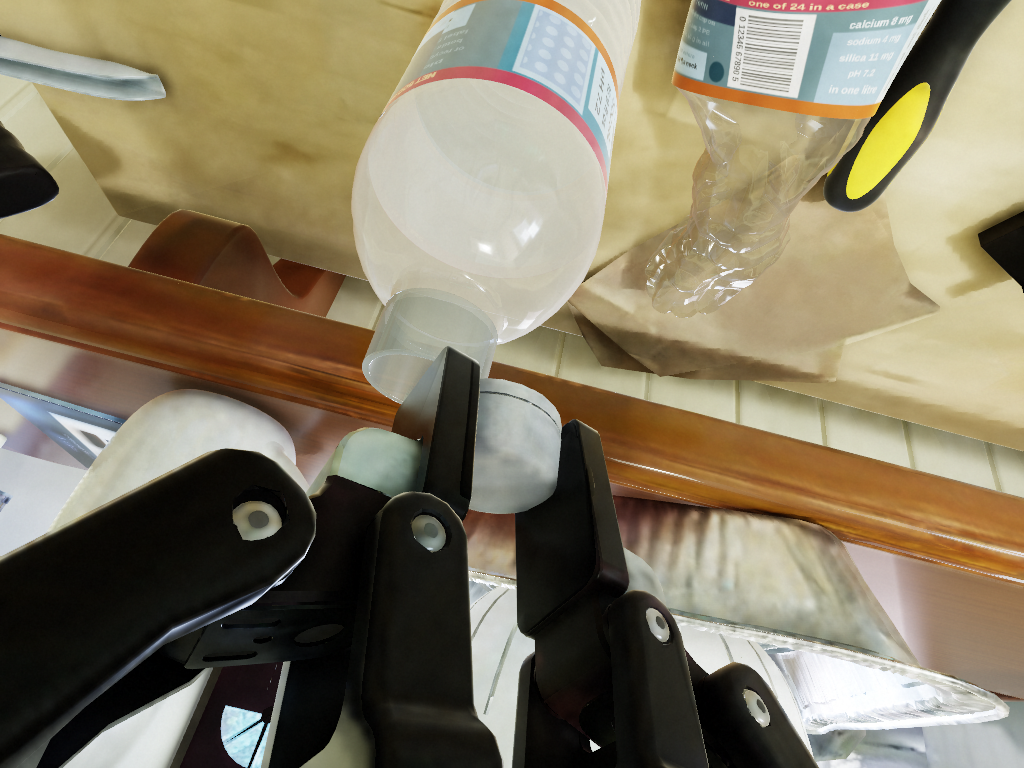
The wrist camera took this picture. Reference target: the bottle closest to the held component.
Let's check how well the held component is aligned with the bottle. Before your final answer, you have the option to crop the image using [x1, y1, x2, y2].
[290, 170, 760, 640]
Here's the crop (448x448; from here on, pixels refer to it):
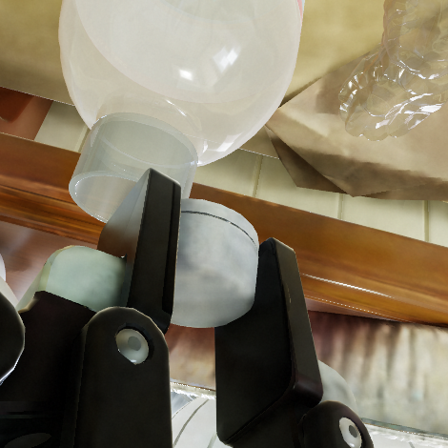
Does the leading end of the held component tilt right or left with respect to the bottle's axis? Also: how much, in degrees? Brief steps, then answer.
Leading end at (197, 237)
10 mm back along its center line: (191, 276)
If it were straight, that would be at (187, 280)
The difference has a component of 2.0 px right
At about 4.83 px/mm, that's 2.0 / 4.83 = 0.4 mm
Its back end leans asin(0.4 / 10) = 2° that way, so its leading end points left
Answer: left, 2 degrees
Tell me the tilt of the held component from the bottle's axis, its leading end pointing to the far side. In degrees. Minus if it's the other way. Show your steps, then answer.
If it were straight, the held component would be seen about 64° from end-on
It's seen about 53° from end-on
Its back end leans 64 - 53 = 11° to the near side, so its leading end points to the far side
Answer: +11
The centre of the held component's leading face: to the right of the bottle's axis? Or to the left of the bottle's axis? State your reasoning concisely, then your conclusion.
Leading end at (197, 237), bottle at (125, 206)
Gap along the axis ≈ 3.5 mm
Pushed straight on, it lands at (201, 223)
Its miss has a component of 77.6 px right
Scale that way ≈ 4.53 px/mm
Offset = 77.6 / 4.53 = 17.1 mm
Answer: right
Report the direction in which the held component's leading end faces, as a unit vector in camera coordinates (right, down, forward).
[0.12, -0.75, 0.65]
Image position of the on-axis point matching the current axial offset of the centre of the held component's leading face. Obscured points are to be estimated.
(121, 219)
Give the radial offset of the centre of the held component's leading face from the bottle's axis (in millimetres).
17.2 mm
